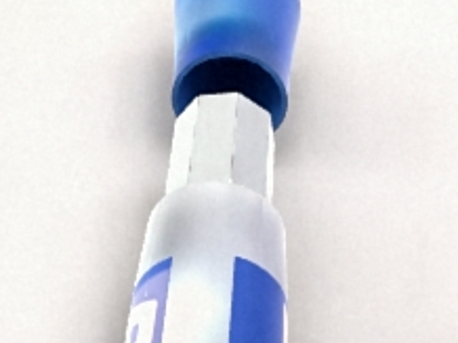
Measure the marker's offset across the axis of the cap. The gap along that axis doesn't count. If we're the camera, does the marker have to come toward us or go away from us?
away from us

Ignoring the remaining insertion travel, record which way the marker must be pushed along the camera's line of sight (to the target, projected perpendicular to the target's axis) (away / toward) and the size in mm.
Away, 2 mm
